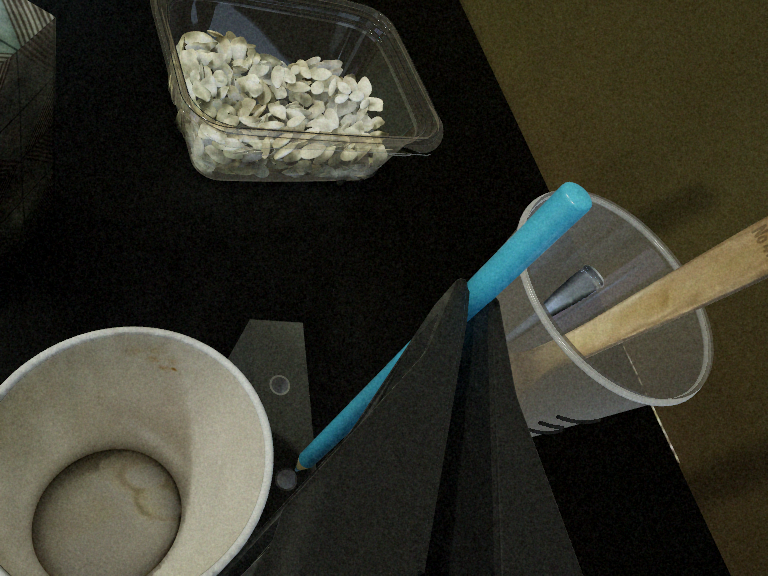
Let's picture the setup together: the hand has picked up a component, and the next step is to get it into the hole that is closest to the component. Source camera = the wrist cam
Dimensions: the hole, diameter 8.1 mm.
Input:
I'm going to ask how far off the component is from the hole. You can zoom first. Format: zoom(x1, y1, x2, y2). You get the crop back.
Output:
zoom(230, 420, 330, 520)
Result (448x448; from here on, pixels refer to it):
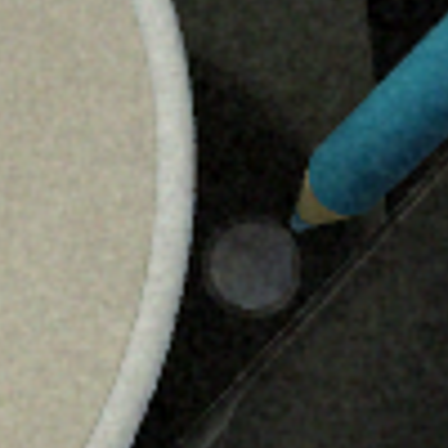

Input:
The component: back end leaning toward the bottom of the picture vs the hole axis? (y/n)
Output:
no

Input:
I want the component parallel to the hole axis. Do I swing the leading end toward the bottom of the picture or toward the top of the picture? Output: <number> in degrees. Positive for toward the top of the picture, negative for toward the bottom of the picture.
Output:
3

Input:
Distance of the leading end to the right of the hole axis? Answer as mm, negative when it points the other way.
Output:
-1

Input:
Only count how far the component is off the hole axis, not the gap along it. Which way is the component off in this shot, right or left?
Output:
It's off to the left.

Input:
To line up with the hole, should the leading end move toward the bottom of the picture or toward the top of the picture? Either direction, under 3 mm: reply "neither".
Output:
neither
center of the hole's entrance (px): x=251, y=265
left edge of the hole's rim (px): x=211, y=260
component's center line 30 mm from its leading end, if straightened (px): x=408, y=135
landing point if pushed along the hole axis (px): x=244, y=265
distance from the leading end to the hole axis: 1 mm
